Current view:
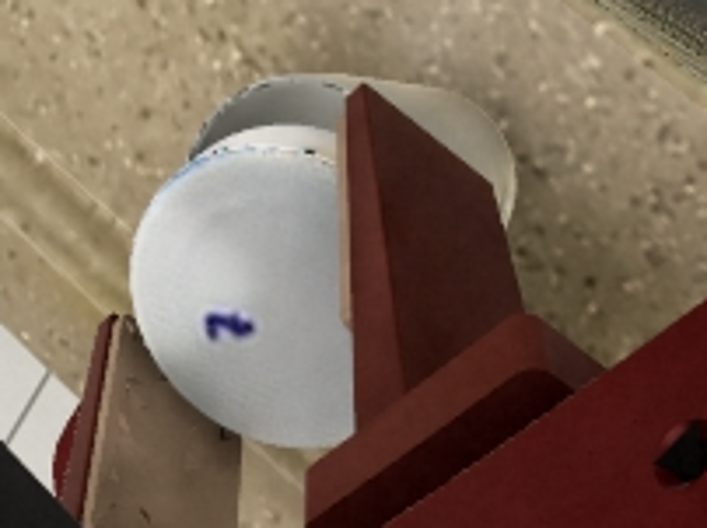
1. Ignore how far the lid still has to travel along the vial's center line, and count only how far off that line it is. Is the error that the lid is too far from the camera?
No

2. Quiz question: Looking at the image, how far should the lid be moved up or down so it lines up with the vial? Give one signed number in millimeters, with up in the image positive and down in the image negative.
+8.6 mm

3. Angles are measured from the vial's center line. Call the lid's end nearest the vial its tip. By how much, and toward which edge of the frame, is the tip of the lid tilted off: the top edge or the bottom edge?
14° toward the top edge
